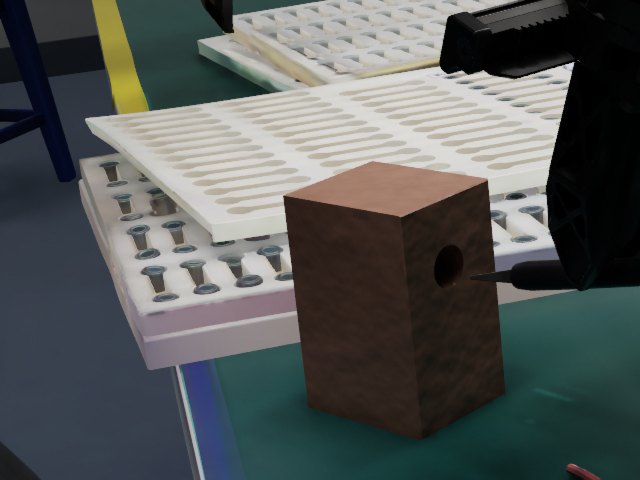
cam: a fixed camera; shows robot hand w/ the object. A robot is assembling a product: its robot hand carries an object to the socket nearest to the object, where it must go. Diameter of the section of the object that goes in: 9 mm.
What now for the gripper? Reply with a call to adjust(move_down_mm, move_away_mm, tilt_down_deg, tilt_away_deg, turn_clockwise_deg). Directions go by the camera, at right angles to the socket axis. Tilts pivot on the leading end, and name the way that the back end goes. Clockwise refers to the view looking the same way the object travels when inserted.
adjust(-2.0, 0.6, 9, 13, 0)

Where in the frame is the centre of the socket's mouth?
(448, 266)

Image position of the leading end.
(471, 277)

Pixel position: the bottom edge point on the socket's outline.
(444, 288)

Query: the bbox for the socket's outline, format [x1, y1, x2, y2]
[434, 244, 463, 288]

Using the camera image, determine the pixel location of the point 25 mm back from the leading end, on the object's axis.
(524, 275)

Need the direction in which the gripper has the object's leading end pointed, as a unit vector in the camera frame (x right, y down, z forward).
[-0.56, 0.04, 0.83]

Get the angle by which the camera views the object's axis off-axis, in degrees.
39

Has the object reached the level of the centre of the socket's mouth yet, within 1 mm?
No

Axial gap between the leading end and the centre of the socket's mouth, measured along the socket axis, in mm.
10.2 mm

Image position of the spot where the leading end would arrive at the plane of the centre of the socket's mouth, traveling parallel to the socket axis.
(446, 272)
